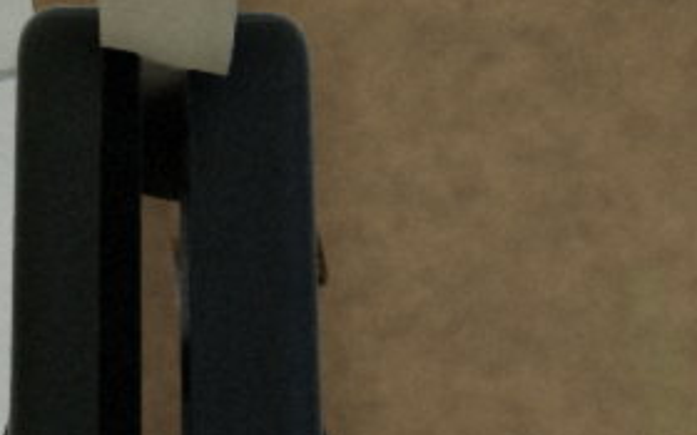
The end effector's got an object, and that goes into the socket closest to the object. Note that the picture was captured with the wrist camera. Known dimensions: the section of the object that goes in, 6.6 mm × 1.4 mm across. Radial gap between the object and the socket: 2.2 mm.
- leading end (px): (162, 189)
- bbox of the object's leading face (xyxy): [115, 170, 210, 209]
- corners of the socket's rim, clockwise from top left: (163, 239), (314, 209), (329, 283), (177, 313)
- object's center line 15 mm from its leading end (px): (165, 95)
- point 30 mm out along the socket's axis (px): (211, 101)
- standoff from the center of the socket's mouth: 23.6 mm
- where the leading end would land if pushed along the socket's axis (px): (197, 302)
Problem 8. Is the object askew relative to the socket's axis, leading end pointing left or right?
left
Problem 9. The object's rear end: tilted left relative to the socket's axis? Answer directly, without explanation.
no
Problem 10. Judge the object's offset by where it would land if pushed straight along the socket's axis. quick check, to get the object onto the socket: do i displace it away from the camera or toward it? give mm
away from the camera, 2.1 mm
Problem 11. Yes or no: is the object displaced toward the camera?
Yes
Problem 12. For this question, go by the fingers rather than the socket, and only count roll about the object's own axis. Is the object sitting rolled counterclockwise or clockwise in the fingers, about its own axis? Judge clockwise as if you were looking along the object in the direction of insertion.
clockwise
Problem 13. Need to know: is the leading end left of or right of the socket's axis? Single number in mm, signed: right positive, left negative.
-4.1
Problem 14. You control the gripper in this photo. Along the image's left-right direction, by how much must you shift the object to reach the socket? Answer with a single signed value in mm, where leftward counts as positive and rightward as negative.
-4.1 mm
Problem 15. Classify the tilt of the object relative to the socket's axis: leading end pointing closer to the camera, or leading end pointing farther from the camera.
farther
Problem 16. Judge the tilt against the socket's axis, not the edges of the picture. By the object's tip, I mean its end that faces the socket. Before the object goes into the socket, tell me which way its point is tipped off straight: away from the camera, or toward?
Away
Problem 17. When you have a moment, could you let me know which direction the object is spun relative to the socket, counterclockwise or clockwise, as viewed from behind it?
Clockwise
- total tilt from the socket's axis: 7 degrees
